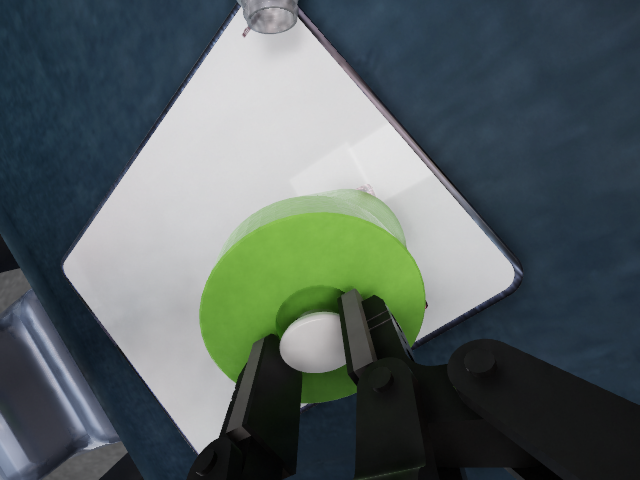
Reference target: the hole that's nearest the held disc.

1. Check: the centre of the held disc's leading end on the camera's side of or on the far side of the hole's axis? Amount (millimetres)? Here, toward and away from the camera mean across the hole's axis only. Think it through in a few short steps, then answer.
Leading end at (318, 327), hole at (317, 321)
Gap along the axis ≈ 3.7 mm
Pushed straight in, it lands at (316, 321)
Its miss has a component of 0.2 px towards the camera
Scale that way ≈ 2.15 px/mm
Offset = 0.2 / 2.15 = 0.1 mm
Answer: Camera's side, 0.1 mm

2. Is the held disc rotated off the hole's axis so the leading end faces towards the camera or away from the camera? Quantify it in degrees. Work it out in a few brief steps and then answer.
Leading end at (318, 327)
10 mm back along its center line: (321, 349)
If it were straight, that would be at (321, 346)
The difference has a component of 3.7 px away from the camera
At about 2.3 px/mm, that's 3.7 / 2.3 = 1.6 mm
Its tail end leans asin(1.6 / 10) = 9° that way, so its leading end points towards the camera
Answer: Towards, 9 degrees

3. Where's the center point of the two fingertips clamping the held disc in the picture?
(318, 345)

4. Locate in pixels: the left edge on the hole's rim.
(276, 329)

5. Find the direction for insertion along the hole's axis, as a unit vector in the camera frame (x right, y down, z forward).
[-0.12, -0.37, 0.92]
